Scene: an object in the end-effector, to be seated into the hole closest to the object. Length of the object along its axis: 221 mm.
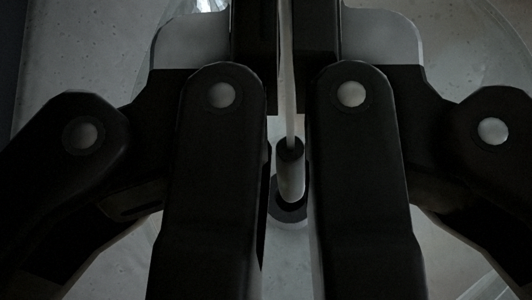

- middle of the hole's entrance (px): (290, 195)
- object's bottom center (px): (291, 191)
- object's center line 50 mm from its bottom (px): (291, 166)
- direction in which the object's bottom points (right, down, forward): [0.04, 0.27, 0.96]
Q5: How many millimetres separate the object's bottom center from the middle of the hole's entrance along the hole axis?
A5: Hard to tell when looking along the axis: probably 18 to 52 mm. A look from the side would help.
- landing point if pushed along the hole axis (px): (291, 201)
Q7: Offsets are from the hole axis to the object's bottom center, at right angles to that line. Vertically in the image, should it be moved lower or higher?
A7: Higher
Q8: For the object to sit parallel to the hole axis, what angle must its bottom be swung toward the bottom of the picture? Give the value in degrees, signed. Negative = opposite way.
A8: -1
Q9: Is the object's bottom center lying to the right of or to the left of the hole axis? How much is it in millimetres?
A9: right, 0.5 mm
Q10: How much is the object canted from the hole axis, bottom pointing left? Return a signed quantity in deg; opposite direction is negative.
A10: -1
